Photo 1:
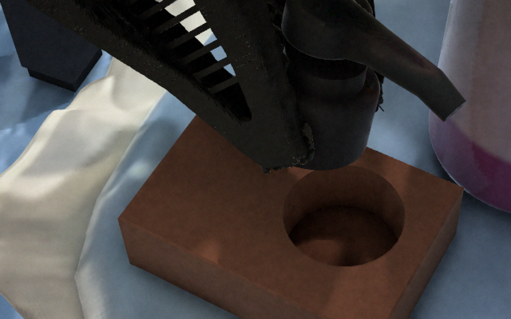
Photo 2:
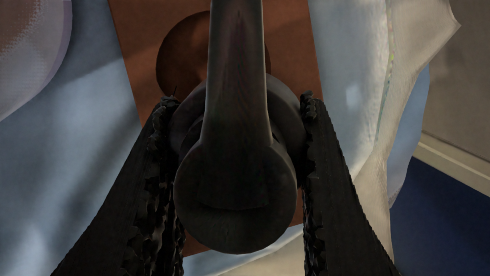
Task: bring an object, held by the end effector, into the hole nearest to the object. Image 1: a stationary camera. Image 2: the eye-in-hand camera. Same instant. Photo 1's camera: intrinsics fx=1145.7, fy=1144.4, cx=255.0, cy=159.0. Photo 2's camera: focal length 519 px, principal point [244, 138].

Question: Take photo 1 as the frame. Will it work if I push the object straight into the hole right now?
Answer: No. Tilt the object's tail end 11 deg left and 12 deg towards the camera, pivoting on its leading end. Shift the object 9.4 mm right and 5.5 mm towards the camera. Then guide it straight in.
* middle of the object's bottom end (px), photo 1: [308, 130]
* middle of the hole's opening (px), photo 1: [343, 214]
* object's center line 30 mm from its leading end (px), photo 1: [330, 36]
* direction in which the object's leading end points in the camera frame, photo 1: [-0.14, 0.73, 0.67]
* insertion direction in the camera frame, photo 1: [0.05, 0.58, 0.81]
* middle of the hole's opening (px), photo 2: [214, 70]
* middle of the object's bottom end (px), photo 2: [242, 133]
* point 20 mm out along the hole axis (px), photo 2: [226, 81]
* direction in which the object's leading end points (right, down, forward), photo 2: [0.07, -0.25, 0.97]
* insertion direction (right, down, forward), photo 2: [-0.21, -0.26, 0.94]
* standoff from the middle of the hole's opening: 31.0 mm
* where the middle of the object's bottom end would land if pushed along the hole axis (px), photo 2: [221, 107]
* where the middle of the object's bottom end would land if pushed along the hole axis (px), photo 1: [309, 197]
